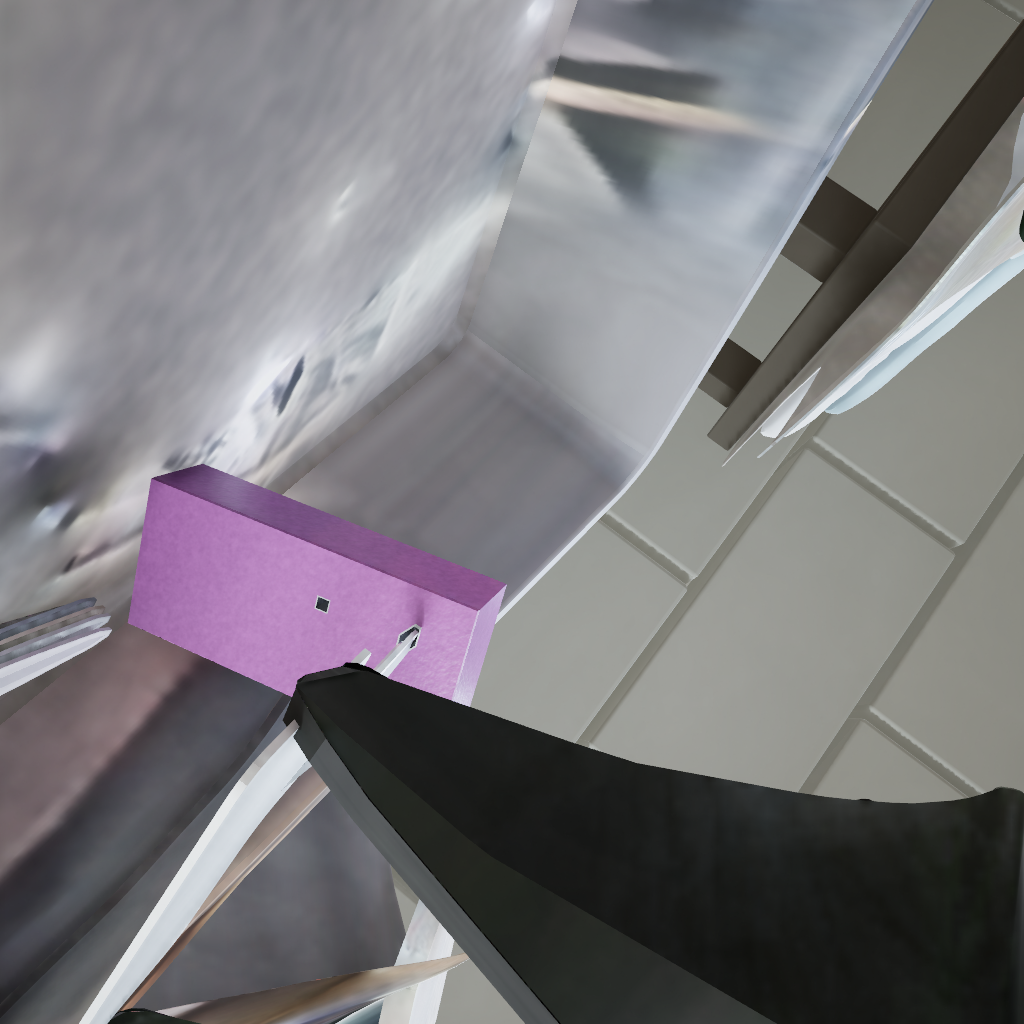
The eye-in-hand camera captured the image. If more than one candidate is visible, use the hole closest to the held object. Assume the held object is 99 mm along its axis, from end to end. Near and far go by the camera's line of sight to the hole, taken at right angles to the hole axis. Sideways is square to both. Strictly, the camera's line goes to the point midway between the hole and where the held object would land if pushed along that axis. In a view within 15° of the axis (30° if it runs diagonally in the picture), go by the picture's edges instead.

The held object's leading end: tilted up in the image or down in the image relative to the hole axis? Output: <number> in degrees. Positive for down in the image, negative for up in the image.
-4
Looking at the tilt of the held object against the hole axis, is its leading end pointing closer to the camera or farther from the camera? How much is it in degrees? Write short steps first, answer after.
Leading end at [414, 634]
50 mm back along its center line: [312, 749]
If it were straight, that would be at [290, 741]
The difference has a component of 11.5 px closer to the camera
At about 4.96 px/mm, that's 11.5 / 4.96 = 2.3 mm
Its rear end leans asin(2.3 / 50) = 3° that way, so its leading end points farther from the camera
So: 3° farther
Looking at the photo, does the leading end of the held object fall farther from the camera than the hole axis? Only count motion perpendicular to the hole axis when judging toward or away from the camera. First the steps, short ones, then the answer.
Leading end at [414, 634], hole at [407, 640]
Gap along the axis ≈ 0.4 mm
Pushed straight in, it lands at [415, 633]
Its miss has a component of 10.3 px closer to the camera
Scale that way ≈ 4.04 px/mm
Offset = 10.3 / 4.04 = 2.5 mm
So: No
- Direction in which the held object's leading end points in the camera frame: [0.23, -0.24, 0.94]
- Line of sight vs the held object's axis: 29°
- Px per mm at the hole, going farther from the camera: 4.0
